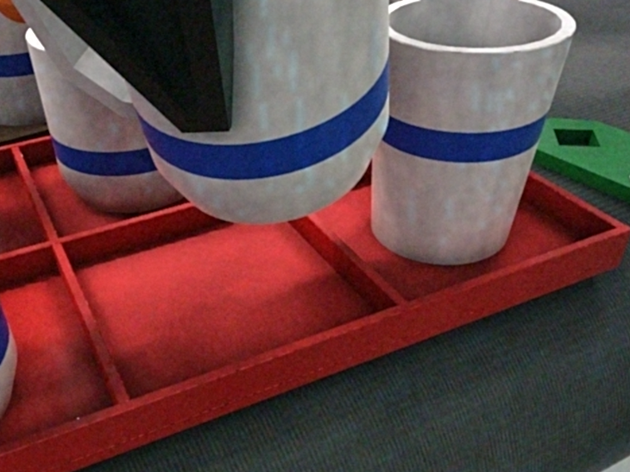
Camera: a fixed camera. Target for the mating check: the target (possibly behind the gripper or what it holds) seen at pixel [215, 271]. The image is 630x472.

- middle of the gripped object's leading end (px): [272, 153]
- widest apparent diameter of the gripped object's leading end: 201 px
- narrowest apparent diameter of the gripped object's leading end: 130 px
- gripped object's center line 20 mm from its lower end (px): [259, 82]
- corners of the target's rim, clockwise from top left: [59, 242], [274, 183], [400, 305], [129, 400]
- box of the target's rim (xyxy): [59, 183, 400, 400]
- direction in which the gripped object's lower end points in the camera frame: [0.18, 0.59, 0.79]
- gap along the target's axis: 39.3 mm
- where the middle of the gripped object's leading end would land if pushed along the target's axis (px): [275, 281]
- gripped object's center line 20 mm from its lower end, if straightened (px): [270, 72]

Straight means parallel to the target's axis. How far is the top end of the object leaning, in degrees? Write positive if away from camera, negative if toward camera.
-12°

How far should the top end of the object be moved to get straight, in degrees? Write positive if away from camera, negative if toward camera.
+12°

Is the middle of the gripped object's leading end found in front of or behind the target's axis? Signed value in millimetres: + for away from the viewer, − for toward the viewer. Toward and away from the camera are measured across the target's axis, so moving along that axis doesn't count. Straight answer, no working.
-6.5

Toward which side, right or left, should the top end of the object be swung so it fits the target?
right

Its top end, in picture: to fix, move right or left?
right

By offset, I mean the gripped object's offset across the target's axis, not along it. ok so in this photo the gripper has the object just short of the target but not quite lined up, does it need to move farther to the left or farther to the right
farther to the left
